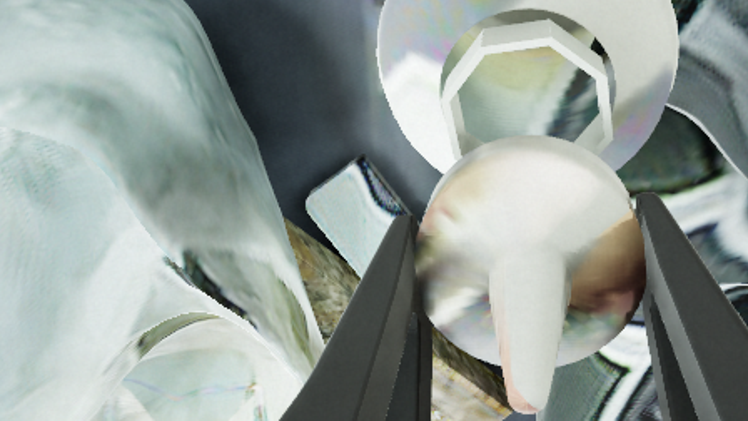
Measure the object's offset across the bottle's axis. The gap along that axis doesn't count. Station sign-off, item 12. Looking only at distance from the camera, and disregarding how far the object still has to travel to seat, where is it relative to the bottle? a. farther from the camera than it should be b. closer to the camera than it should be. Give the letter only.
a

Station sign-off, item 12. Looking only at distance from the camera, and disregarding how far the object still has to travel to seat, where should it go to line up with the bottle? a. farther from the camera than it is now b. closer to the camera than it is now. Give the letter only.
b

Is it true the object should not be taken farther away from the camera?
Yes

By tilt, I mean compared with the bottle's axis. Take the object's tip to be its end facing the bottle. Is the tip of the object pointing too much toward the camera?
No

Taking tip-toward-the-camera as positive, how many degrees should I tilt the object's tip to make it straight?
8 degrees
